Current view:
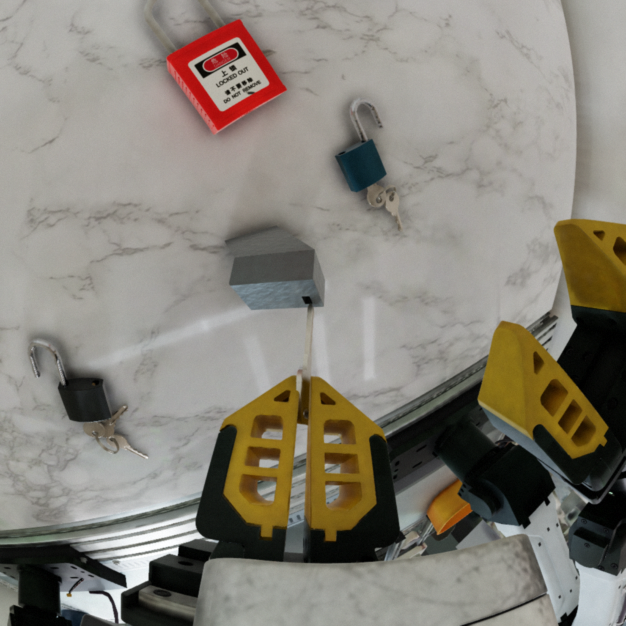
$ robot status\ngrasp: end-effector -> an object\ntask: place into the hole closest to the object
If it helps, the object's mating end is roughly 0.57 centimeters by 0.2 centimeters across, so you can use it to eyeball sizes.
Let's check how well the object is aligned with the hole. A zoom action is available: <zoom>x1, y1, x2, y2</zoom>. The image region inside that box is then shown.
<zoom>250, 280, 350, 380</zoom>
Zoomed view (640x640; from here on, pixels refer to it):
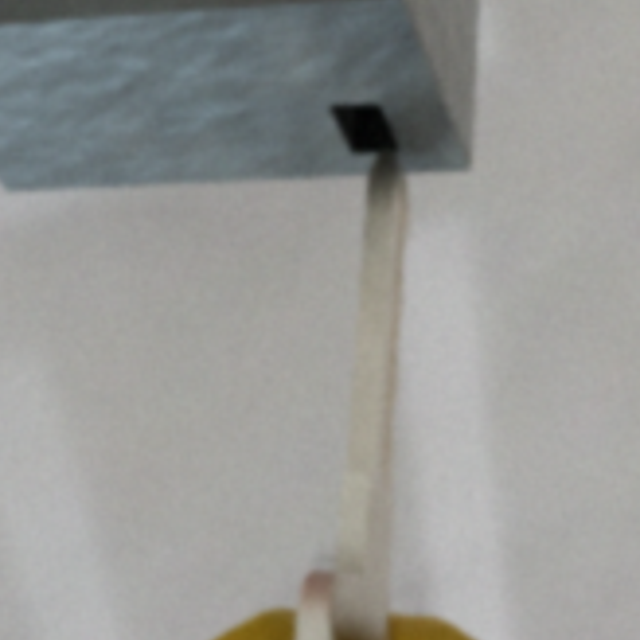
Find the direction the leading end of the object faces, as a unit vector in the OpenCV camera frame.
[0.06, -0.92, 0.38]
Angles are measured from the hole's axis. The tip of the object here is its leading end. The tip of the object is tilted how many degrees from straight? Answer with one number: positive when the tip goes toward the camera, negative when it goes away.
+3°
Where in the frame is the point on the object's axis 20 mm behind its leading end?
[371, 434]
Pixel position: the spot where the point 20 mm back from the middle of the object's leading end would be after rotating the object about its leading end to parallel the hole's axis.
[373, 430]
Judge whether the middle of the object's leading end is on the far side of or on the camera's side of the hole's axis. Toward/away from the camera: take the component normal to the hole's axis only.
far side
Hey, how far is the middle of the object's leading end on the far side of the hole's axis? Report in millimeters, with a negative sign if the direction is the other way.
2
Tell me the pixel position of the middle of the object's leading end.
[391, 158]
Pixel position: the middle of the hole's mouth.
[365, 129]
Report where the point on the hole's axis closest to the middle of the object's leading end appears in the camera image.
[364, 140]
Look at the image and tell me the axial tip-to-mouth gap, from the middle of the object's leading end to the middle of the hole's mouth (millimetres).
1
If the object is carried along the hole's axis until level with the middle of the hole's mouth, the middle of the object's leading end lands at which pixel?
[391, 147]
